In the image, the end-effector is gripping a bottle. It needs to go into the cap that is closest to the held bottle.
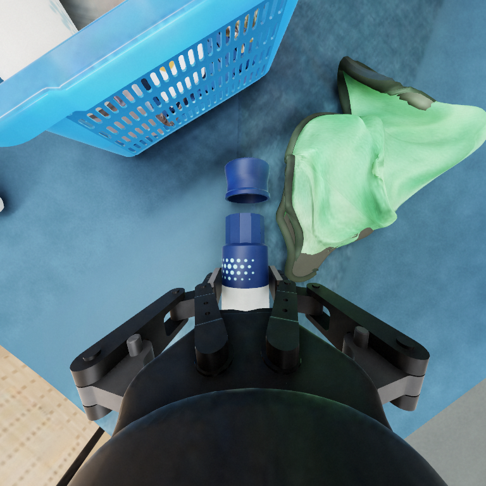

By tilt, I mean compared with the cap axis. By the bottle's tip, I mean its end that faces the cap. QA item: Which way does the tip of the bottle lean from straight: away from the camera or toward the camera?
The tip leans 8° away from the camera.
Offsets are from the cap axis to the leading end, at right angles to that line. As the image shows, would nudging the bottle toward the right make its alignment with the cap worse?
No
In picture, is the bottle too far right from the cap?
No
